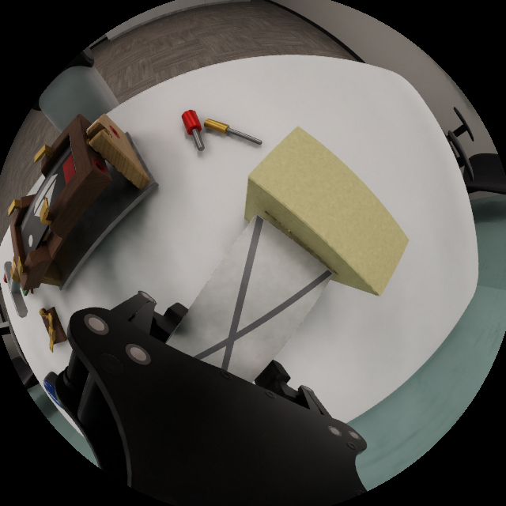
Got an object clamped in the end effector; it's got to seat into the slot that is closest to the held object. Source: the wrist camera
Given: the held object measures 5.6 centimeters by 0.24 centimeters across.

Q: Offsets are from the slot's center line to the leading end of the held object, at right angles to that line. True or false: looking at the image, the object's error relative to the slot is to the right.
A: False
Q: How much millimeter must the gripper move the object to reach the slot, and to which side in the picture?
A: 3.3 mm to the right
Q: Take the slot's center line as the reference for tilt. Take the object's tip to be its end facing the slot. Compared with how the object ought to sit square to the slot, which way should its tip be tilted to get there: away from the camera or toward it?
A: Toward it
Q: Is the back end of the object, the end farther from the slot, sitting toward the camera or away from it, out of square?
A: Toward the camera
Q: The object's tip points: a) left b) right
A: a
